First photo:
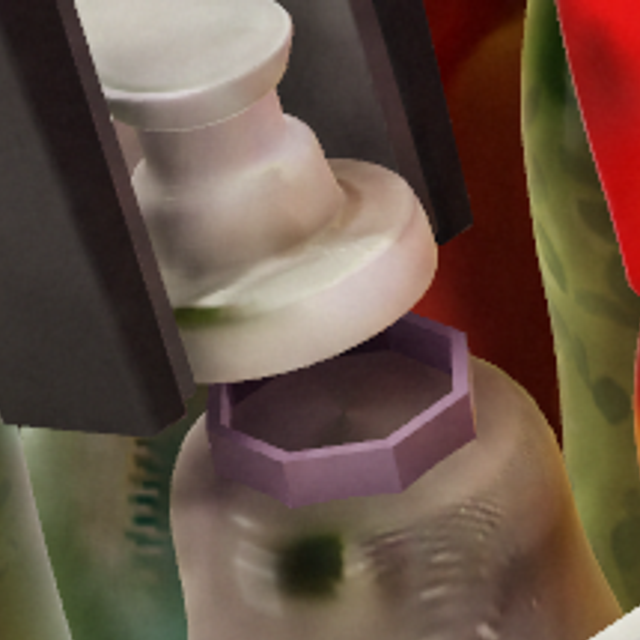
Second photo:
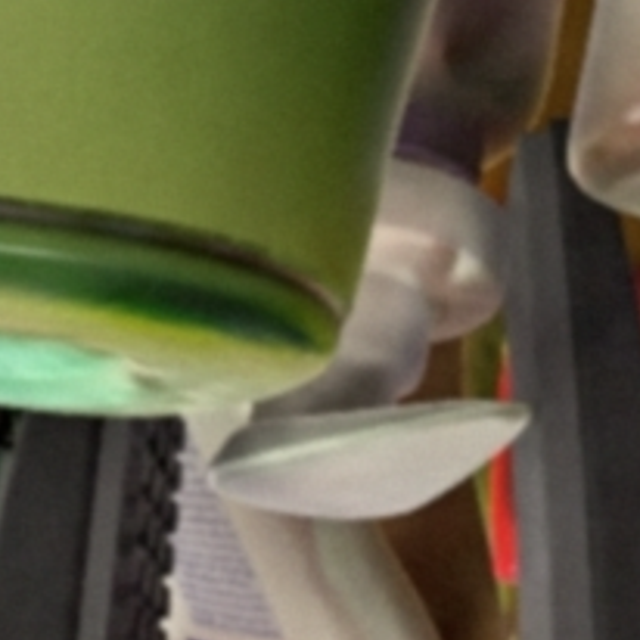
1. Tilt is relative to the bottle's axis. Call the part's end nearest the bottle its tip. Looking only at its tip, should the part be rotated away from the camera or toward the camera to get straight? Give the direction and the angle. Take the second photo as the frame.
Toward the camera, 8°

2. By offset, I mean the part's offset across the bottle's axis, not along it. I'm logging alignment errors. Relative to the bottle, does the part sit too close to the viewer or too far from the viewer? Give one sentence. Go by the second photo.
It sits too close to the viewer.

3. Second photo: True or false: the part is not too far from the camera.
True
